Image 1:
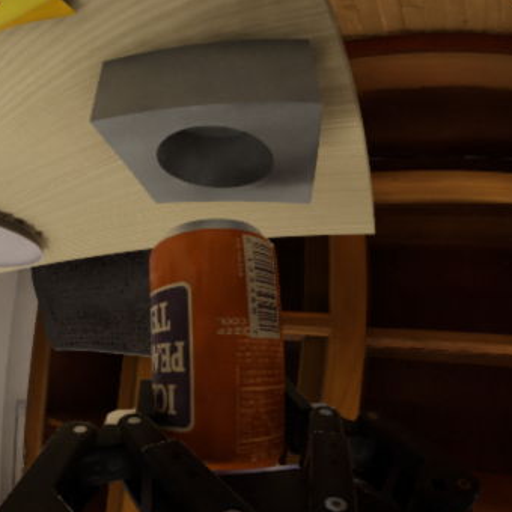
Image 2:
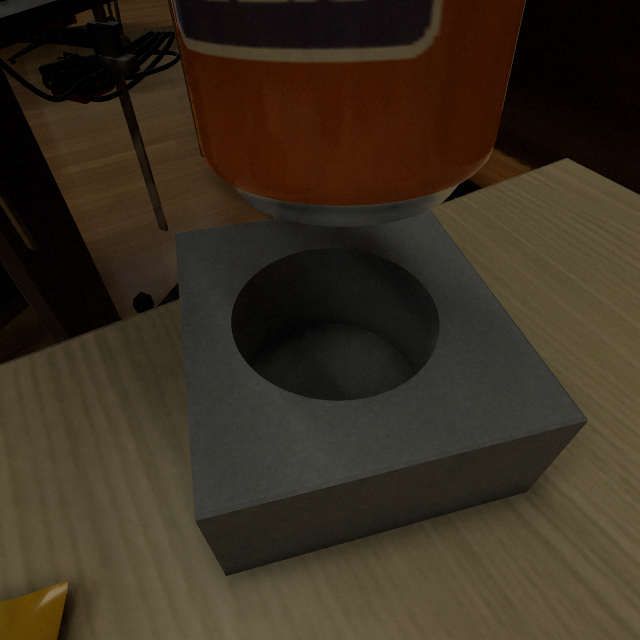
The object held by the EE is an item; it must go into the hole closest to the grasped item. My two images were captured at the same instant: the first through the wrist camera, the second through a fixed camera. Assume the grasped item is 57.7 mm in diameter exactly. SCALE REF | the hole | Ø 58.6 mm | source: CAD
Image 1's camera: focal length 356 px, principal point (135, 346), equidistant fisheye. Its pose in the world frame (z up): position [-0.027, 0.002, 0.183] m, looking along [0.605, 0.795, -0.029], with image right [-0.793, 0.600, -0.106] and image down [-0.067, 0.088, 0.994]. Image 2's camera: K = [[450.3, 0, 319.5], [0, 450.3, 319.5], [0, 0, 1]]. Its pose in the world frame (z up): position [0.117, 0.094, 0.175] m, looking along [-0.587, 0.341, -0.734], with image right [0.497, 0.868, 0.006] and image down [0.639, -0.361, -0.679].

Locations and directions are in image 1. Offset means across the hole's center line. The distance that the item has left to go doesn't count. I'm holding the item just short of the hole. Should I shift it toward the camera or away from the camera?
I should shift it toward the camera.
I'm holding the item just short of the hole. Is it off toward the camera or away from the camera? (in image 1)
It's off away from the camera.
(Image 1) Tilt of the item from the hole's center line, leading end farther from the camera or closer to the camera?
farther
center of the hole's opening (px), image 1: (215, 160)
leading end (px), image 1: (211, 238)
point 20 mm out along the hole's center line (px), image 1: (213, 195)
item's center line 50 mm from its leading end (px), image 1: (217, 346)
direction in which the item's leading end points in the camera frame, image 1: [-0.01, -1.00, 0.08]
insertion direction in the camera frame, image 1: [0.11, -0.99, 0.03]
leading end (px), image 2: (345, 176)
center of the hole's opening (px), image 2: (335, 312)
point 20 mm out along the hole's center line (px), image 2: (337, 257)
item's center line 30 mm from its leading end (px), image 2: (346, 7)
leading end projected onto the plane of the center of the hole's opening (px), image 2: (338, 312)
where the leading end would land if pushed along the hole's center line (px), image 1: (214, 161)
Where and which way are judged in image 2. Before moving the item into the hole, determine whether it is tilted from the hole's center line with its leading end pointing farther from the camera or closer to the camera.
closer
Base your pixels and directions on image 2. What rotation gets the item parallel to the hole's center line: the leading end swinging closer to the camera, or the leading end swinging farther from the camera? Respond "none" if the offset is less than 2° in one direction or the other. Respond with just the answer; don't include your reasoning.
farther
